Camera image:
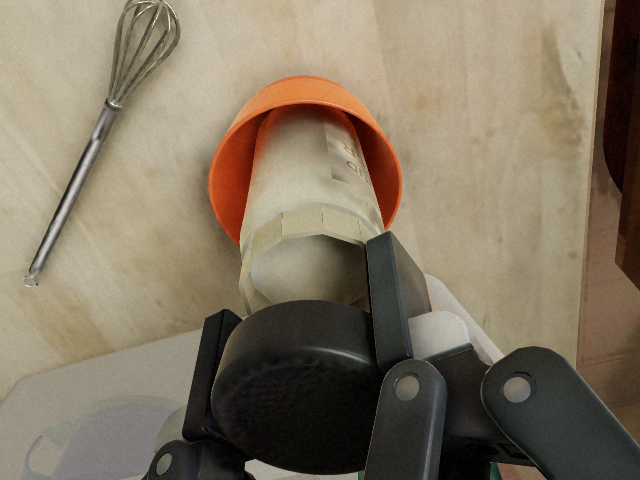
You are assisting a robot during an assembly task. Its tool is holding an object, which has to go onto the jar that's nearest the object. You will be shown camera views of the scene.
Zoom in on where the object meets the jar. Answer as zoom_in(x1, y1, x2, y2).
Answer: zoom_in(140, 160, 460, 480)
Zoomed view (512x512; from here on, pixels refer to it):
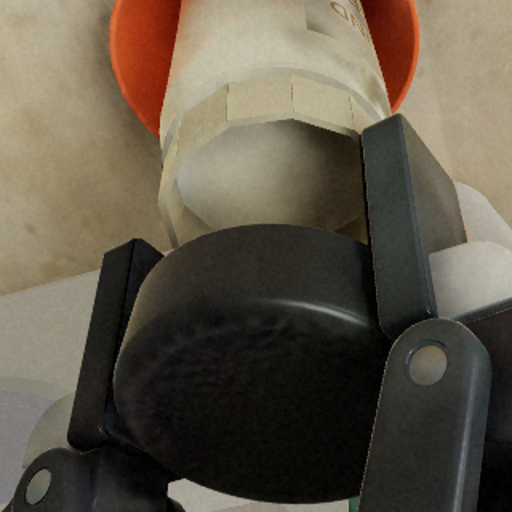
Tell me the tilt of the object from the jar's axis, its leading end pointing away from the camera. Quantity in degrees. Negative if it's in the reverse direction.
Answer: -1
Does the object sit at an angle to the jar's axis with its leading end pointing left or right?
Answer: right
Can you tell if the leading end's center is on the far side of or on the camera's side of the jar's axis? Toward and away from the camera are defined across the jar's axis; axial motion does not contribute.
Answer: far side
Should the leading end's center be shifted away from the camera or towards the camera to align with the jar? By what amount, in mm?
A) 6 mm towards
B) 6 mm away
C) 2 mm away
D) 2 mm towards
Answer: A
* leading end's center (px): (284, 333)
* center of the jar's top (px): (279, 210)
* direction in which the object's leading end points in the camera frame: [0.07, -0.59, 0.80]
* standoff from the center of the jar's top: 22 mm
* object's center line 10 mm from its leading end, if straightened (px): (287, 386)
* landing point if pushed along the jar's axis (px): (281, 236)
